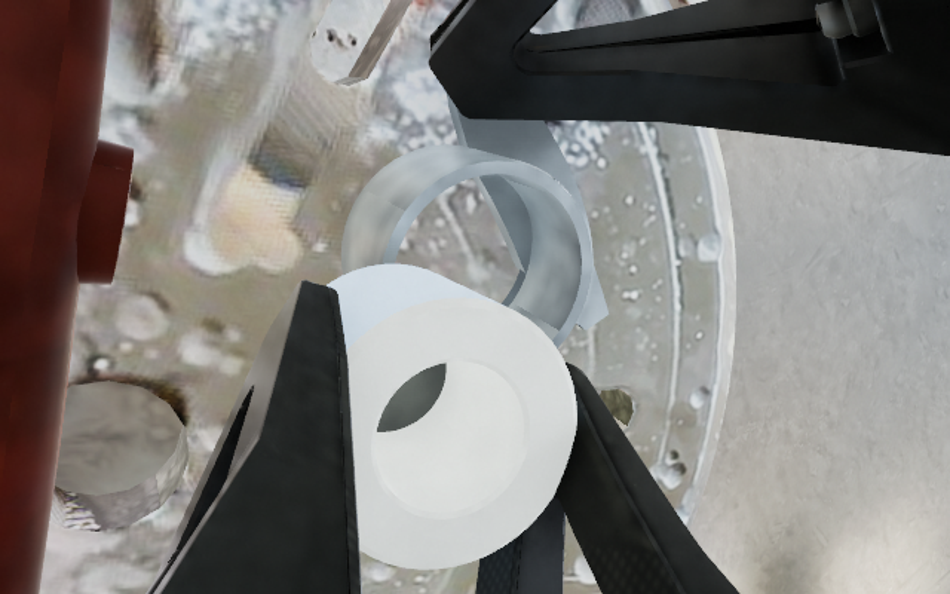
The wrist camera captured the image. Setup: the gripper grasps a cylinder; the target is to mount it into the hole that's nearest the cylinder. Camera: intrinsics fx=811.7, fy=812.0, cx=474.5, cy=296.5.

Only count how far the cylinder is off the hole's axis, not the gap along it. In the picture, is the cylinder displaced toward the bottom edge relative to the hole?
Yes
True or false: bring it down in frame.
False
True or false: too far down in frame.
True
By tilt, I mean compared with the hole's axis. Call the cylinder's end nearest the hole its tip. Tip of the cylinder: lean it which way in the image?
Left
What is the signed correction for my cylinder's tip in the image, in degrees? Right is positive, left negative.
-3°
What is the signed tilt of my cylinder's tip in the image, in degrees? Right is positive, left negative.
3°
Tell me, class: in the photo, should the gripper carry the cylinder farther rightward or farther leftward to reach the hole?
It should carry it farther rightward.
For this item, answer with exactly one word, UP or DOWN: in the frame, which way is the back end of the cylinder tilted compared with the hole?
UP
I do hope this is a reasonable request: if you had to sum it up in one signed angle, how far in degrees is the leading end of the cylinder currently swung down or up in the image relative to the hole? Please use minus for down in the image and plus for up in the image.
-6°
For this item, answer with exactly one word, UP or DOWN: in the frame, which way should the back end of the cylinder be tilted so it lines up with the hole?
DOWN
